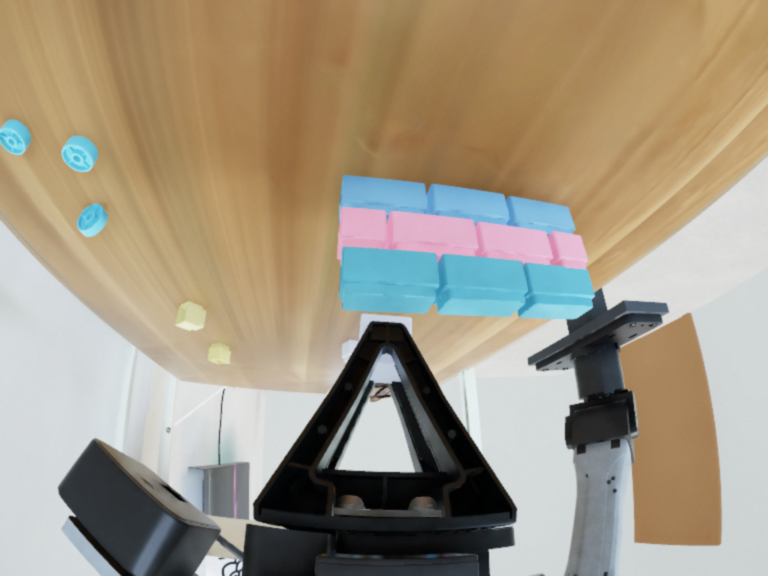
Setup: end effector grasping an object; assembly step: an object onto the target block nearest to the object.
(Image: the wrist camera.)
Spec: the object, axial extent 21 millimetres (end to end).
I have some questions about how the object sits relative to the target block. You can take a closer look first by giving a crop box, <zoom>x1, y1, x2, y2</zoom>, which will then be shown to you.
<zoom>290, 260, 500, 470</zoom>
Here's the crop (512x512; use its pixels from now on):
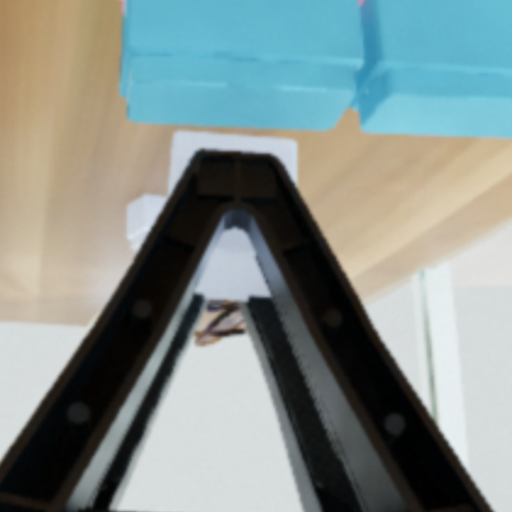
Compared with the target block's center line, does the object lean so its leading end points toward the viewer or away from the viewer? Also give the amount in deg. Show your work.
If it were straight, the object would be seen about 70° from end-on
It's seen about 56° from end-on
Its tail end leans 70 - 56 = 14° toward the viewer, so its leading end points away from the viewer
=> Away, 14 degrees
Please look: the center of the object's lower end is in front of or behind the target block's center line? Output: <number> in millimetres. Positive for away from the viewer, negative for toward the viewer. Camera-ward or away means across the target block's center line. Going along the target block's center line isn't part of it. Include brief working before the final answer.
Leading end at [230, 168], target block at [238, 108]
Gap along the axis ≈ 9.2 mm
Pushed straight on, it lands at [229, 118]
Its miss has a component of 9.6 px away from the viewer
Scale that way ≈ 2.3 px/mm
Offset = 9.6 / 2.3 = 4.2 mm
=> 4.2
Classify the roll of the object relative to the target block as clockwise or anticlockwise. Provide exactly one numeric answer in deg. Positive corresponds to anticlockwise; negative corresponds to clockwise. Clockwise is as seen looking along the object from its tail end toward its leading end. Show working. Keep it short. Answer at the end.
Across its leading end, its midline runs from [171, 163] to [288, 172]
Matched to the target block, that would run from [171, 161] to [287, 174]
So it's rolled about 4° anticlockwise
=> 4
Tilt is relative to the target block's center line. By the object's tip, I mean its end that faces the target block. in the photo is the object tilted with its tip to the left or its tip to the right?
right
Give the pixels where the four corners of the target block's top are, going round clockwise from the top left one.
[130, 80], [359, 91], [332, 132], [125, 123]
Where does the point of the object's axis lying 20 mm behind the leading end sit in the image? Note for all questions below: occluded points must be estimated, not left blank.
[226, 273]
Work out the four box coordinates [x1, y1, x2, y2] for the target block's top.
[125, 80, 359, 132]
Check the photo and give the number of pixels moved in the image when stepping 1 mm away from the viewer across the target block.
2.4
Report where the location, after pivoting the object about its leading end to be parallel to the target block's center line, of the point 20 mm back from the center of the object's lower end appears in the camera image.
[232, 283]
